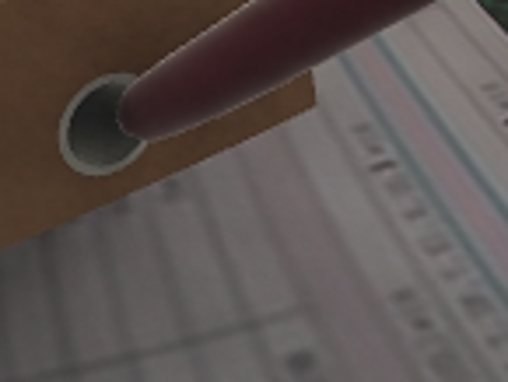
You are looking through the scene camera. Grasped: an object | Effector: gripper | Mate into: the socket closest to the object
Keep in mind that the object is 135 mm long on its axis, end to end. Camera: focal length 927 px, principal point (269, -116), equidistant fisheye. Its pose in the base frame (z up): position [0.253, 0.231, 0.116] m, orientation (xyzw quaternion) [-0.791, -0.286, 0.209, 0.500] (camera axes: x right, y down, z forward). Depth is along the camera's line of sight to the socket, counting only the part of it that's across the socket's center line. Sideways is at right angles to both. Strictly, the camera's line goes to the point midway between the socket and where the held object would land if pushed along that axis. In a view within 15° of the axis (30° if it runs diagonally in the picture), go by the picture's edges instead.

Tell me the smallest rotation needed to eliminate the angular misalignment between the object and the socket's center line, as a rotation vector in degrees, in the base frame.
[0, 27, 1]
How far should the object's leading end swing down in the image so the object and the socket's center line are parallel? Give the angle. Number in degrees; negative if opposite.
-19
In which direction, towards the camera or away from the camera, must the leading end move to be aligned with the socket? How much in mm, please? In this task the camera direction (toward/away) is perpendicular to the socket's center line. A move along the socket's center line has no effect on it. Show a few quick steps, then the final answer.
Leading end at (141, 115), socket at (109, 124)
Gap along the axis ≈ 2.3 mm
Pushed straight in, it lands at (127, 111)
Its miss has a component of 13.8 px away from the camera
Scale that way ≈ 7.65 px/mm
Offset = 13.8 / 7.65 = 1.8 mm
=> 1.8 mm towards
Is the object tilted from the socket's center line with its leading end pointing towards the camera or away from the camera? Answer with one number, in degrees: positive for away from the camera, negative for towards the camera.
+19
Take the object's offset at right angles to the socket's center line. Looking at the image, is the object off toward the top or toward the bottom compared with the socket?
It's off toward the top of the image.
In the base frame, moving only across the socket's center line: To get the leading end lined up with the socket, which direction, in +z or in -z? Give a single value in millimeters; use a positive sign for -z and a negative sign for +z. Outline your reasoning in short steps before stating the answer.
Move down in the image ≈ 1.8 mm, along [0.21, -0.67, -0.71]
Move away from the camera ≈ -1.8 mm, along [0.19, 0.74, -0.64]
z: 1.8 × -0.71 + -1.8 × -0.64 = -0.1 mm
=> +0.1
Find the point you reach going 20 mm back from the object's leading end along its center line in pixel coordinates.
(234, 61)
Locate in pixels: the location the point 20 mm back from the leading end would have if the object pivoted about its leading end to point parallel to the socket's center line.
(280, 152)
